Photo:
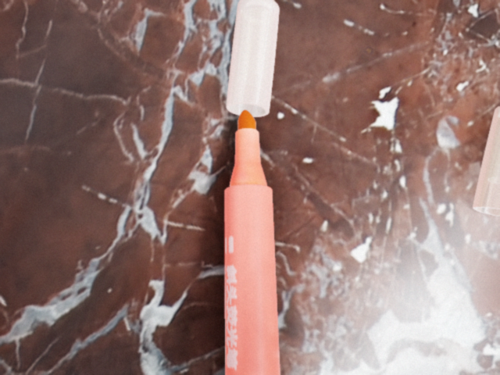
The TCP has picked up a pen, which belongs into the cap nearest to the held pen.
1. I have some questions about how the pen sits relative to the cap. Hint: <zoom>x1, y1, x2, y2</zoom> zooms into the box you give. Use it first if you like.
<zoom>200, 90, 300, 190</zoom>
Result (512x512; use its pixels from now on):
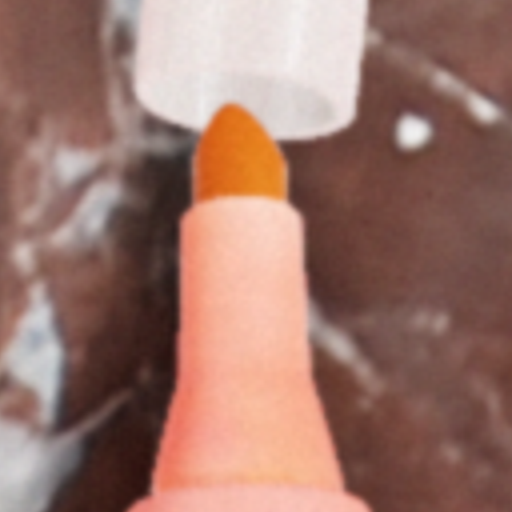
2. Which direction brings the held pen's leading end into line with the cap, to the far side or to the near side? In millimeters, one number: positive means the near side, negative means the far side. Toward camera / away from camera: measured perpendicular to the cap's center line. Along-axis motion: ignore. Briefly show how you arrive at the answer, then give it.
Leading end at (238, 119), cap at (243, 104)
Gap along the axis ≈ 0.9 mm
Pushed straight in, it lands at (240, 105)
Its miss has a component of 1.2 px to the far side
Scale that way ≈ 5.05 px/mm
Offset = 1.2 / 5.05 = 0.2 mm
Answer: 0.2
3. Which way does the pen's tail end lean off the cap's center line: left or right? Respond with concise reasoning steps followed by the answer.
Leading end at (238, 119)
20 mm back along its center line: (245, 415)
If it were straight, that would be at (206, 424)
The difference has a component of 37.6 px right
At about 15.97 px/mm, that's 37.6 / 15.97 = 2.4 mm
Its tail end leans asin(2.4 / 20) = 7° that way, so its leading end points left
Answer: Right
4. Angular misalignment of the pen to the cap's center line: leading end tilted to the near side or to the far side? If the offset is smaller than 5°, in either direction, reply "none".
Far side
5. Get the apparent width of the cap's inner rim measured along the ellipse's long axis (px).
174 px
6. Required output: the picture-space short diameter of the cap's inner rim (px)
57 px
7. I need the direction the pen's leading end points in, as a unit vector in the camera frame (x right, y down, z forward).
[-0.02, -0.97, 0.25]
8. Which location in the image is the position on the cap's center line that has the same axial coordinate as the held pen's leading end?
(242, 118)
